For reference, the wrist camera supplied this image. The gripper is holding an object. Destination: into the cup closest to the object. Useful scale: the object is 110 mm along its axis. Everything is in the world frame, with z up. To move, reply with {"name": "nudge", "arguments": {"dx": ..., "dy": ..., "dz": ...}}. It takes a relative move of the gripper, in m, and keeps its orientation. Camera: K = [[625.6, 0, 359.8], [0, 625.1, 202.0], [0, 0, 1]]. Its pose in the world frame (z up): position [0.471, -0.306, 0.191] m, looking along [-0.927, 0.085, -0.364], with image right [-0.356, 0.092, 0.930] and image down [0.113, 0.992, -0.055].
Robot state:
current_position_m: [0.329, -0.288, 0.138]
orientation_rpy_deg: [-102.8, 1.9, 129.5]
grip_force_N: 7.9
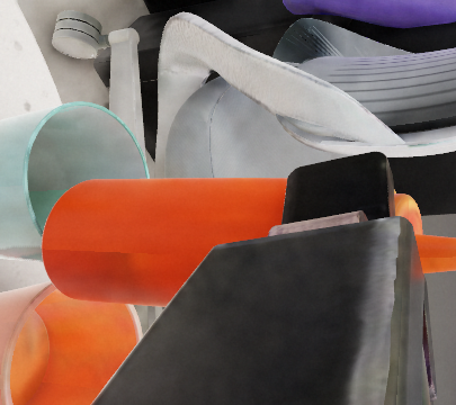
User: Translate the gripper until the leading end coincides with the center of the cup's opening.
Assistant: {"name": "nudge", "arguments": {"dx": -0.007, "dy": -0.015, "dz": -0.003}}
